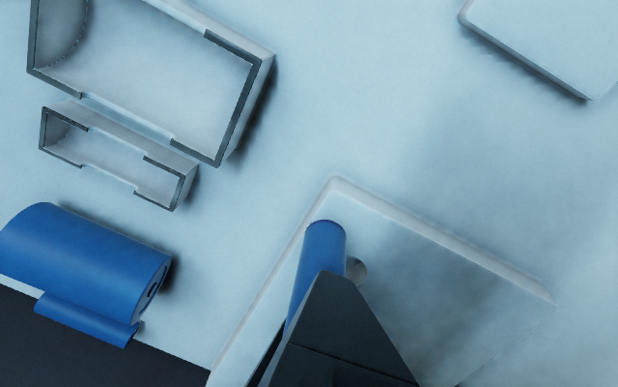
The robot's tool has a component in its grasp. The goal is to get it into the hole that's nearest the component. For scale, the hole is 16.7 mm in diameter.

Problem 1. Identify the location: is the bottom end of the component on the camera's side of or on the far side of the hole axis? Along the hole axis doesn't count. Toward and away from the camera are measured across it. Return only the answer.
camera's side
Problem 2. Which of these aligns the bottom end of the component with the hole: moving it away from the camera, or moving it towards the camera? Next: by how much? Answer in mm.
away, 18 mm
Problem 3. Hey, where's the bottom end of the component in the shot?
[325, 236]
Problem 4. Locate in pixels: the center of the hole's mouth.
[346, 272]
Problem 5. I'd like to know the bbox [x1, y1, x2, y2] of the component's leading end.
[304, 218, 346, 252]
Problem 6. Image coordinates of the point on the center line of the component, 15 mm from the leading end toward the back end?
[322, 261]
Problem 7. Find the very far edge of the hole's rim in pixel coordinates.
[345, 287]
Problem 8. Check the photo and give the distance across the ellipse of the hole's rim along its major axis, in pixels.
41 px
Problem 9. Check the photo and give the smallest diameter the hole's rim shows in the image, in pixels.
31 px
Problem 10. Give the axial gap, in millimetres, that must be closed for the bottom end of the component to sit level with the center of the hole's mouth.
1 mm
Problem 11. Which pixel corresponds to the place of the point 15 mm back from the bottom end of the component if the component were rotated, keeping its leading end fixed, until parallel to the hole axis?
[322, 261]
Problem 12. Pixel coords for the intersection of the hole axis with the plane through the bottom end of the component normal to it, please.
[346, 274]
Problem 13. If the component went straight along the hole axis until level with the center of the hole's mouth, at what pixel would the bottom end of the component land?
[325, 234]
